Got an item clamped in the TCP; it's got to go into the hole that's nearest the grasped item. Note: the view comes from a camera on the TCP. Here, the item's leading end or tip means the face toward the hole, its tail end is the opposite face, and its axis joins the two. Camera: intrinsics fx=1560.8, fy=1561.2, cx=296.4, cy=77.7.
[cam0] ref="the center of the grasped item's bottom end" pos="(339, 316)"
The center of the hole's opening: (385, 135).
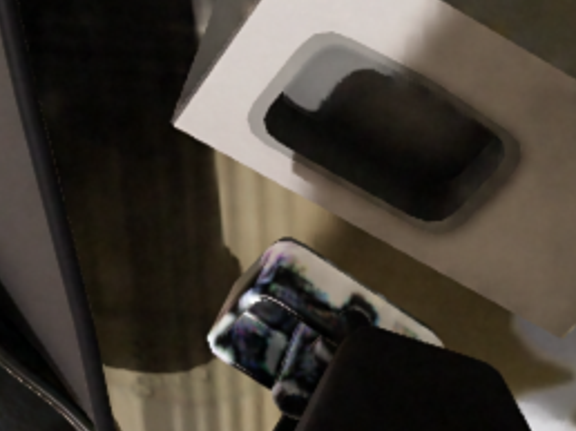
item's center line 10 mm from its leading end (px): (309, 395)
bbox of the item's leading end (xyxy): [232, 235, 446, 390]
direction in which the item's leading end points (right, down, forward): [0.28, -0.56, 0.78]
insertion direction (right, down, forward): [0.17, -0.59, 0.79]
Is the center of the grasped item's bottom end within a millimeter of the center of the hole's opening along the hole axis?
no
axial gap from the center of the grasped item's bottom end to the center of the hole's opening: 1.85 cm
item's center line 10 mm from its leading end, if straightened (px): (322, 398)
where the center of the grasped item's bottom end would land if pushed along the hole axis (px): (366, 185)
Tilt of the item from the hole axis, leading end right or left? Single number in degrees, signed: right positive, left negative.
7
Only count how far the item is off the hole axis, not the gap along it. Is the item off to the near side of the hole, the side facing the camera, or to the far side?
far
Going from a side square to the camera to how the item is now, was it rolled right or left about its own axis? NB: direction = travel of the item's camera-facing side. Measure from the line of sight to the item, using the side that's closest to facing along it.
right
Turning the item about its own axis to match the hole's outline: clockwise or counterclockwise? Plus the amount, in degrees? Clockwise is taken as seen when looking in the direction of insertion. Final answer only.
0°
